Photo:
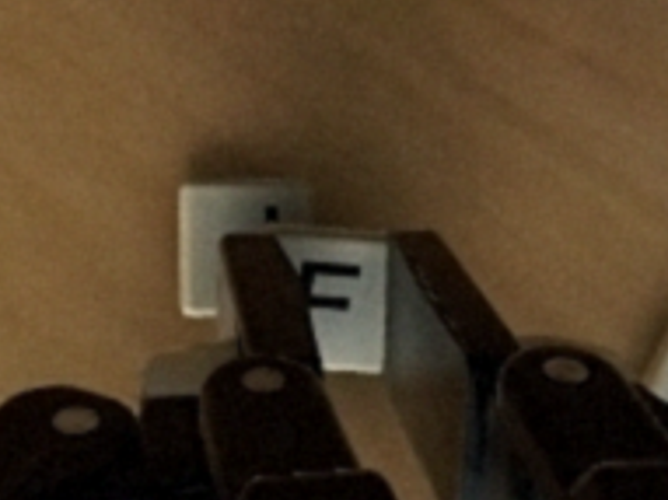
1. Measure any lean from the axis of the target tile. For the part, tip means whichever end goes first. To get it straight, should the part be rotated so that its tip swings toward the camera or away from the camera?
Toward the camera
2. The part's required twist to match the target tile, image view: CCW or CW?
CCW
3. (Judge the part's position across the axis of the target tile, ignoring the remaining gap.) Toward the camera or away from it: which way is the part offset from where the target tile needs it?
Away
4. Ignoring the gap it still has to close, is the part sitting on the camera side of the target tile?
No
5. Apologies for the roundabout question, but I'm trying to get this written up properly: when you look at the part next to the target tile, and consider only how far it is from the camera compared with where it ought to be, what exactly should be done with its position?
Move it closer to the camera
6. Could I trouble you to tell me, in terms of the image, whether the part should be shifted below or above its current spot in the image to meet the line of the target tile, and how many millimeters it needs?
Above, 6.9 mm
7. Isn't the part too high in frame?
No
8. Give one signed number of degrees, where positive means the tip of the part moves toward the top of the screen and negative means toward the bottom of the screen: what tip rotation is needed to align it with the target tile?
-20
